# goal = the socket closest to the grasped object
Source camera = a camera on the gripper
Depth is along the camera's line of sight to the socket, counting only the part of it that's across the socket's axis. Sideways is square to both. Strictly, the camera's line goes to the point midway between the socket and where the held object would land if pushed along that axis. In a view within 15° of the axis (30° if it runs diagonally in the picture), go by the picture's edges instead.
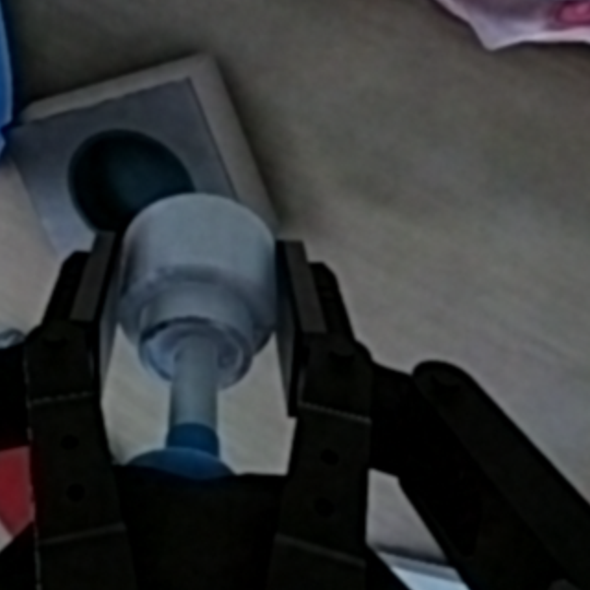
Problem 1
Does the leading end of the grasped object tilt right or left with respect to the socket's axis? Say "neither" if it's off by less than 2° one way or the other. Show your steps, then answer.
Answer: Leading end at [198, 252]
50 mm back along its center line: [194, 431]
If it were straight, that would be at [128, 393]
The difference has a component of 78.3 px right
At about 5.06 px/mm, that's 78.3 / 5.06 = 15.5 mm
Its back end leans asin(15.5 / 50) = 18° that way, so its leading end points left
=> left
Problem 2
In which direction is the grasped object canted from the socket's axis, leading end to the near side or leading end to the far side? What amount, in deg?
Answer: near side, 1°
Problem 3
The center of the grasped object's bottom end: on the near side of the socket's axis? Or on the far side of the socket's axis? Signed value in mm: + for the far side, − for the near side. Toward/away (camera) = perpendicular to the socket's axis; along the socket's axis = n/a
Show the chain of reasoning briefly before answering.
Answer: Leading end at [198, 252], socket at [130, 193]
Gap along the axis ≈ 36.0 mm
Pushed straight in, it lands at [231, 185]
Its miss has a component of 61.7 px to the near side
Scale that way ≈ 2.6 px/mm
Offset = 61.7 / 2.6 = 23.7 mm
=> -23.7
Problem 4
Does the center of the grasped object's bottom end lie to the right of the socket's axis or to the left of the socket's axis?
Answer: right
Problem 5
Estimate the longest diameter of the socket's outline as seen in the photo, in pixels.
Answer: 126 px
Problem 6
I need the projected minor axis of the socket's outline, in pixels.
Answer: 101 px
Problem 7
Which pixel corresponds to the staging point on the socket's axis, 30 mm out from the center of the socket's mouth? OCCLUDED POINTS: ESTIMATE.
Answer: [92, 244]
